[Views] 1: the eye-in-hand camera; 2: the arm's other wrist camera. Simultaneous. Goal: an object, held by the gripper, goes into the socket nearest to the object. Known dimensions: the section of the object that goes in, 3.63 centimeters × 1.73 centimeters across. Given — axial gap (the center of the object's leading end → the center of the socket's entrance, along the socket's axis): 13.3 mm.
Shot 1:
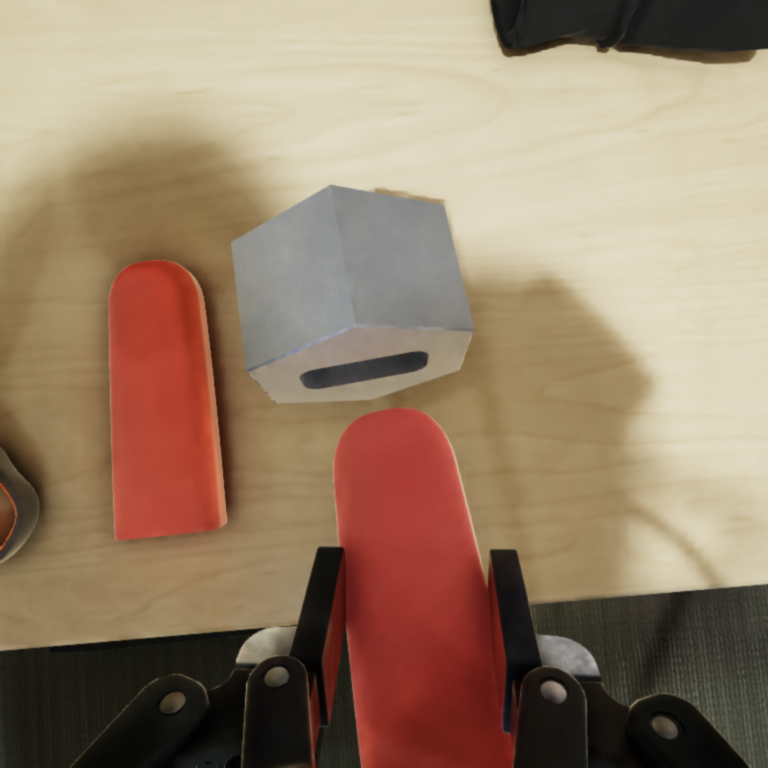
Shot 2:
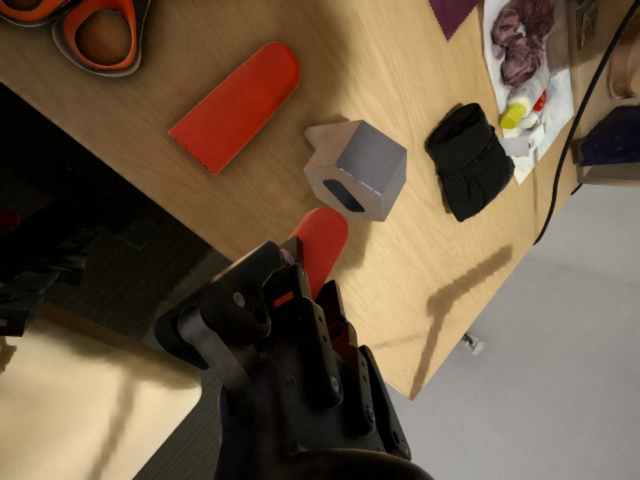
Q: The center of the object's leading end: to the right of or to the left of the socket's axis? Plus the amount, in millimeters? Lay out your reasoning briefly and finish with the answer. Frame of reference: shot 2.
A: Leading end at (336, 213), socket at (344, 196)
Gap along the axis ≈ 13.3 mm
Pushed straight in, it lands at (344, 200)
Its miss has a component of 1.8 px to the right
Scale that way ≈ 1.3 px/mm
Offset = 1.8 / 1.3 = 1.4 mm
Final answer: right, 1.4 mm

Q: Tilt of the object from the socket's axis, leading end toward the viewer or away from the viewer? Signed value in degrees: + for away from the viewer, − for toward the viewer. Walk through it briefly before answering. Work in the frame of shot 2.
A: If it were straight, the object would be seen about 69° from end-on
It's seen about 69° from end-on
Its tail end leans 69 - 69 = 0°
Final answer: 0

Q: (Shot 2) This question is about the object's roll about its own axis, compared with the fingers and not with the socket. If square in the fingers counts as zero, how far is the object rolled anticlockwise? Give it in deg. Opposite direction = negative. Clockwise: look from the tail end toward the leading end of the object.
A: 7

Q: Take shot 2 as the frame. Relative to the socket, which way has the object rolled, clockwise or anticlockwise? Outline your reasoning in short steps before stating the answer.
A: Across its leading end, its midline runs from (326, 205) to (344, 221)
Matched to the socket, that would run from (328, 205) to (343, 221)
So it's rolled about 10° anticlockwise
Final answer: anticlockwise

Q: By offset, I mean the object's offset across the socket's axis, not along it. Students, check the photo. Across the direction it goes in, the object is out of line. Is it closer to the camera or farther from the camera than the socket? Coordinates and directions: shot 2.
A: Farther

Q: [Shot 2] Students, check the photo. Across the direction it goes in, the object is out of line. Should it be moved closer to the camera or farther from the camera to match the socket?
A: Closer

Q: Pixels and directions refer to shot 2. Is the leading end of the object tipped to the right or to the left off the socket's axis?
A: right

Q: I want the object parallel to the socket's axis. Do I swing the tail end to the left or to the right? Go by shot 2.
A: right
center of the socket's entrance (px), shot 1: (365, 371)
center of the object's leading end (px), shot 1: (385, 412)
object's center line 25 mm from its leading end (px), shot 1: (399, 494)
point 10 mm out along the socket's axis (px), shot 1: (370, 402)
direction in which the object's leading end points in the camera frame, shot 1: [-0.16, -0.95, 0.25]
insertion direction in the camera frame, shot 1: [-0.18, -0.95, 0.27]
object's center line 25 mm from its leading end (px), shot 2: (318, 240)
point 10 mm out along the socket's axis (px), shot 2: (337, 207)
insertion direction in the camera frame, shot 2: [0.49, -0.83, 0.25]
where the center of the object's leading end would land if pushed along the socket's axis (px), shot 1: (378, 372)

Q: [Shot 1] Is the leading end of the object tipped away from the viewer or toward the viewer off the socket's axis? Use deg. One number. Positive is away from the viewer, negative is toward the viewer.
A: -1

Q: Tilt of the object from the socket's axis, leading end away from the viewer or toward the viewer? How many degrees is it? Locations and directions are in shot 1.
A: toward, 1 deg

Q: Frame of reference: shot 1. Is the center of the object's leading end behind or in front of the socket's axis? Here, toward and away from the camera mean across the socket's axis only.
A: behind

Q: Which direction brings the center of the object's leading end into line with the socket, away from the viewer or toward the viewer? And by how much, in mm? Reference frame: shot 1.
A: toward, 3.3 mm
